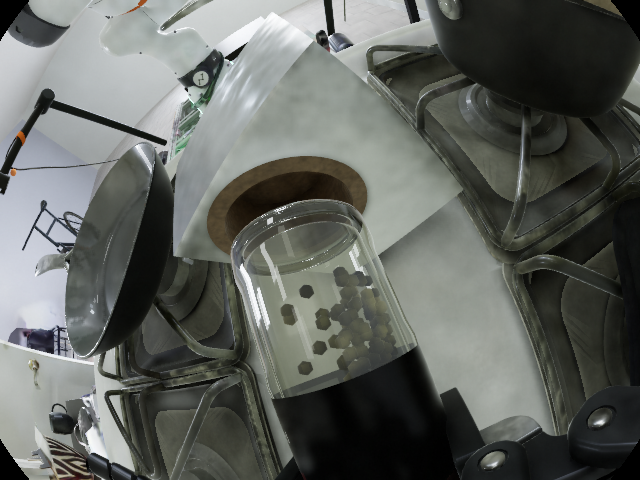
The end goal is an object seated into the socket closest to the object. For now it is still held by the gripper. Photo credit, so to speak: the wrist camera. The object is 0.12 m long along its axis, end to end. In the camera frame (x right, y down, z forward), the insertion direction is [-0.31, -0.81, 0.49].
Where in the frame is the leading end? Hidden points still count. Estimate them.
(296, 236)
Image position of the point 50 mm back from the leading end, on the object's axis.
(353, 388)
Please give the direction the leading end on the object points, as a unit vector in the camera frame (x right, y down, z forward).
[-0.34, -0.85, 0.41]
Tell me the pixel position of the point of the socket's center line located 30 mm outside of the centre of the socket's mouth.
(317, 296)
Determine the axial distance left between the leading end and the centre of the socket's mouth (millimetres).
10 mm
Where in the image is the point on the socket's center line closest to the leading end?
(299, 243)
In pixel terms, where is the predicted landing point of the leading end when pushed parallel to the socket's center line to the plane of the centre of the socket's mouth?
(288, 212)
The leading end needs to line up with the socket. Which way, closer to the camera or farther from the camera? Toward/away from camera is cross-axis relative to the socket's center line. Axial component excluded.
Farther
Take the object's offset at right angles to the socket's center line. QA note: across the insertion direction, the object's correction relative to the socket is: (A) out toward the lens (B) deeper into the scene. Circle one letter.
B
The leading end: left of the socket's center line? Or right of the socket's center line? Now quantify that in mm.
0 mm
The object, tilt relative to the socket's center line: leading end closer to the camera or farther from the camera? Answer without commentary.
Closer
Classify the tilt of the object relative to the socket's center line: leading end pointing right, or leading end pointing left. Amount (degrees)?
Left, 1°
